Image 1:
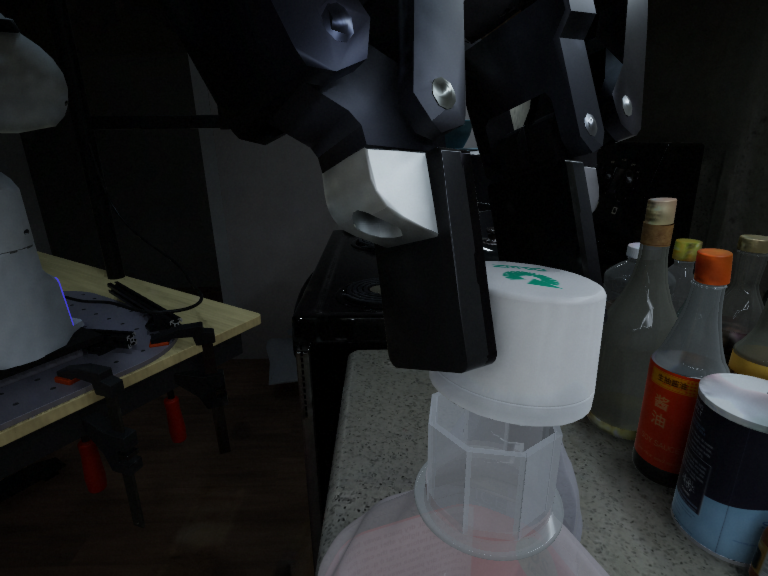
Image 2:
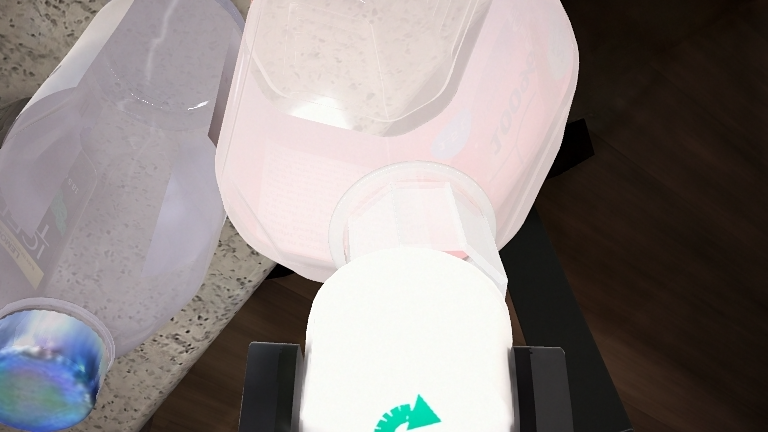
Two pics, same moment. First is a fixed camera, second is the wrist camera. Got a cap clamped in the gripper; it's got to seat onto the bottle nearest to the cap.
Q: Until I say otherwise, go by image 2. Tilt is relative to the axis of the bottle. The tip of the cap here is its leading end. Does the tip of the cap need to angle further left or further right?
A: Further left
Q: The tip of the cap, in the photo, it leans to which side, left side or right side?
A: right
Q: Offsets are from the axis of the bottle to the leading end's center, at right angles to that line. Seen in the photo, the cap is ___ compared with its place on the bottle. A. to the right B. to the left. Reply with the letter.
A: B
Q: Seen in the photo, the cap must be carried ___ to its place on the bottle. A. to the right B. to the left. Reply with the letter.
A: A
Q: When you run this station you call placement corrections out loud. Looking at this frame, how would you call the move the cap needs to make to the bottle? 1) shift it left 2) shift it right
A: 2
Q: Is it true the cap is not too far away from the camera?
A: Yes
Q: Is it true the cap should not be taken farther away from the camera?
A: No
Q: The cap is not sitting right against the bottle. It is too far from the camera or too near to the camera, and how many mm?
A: Too near to the camera, by 0.7 mm.
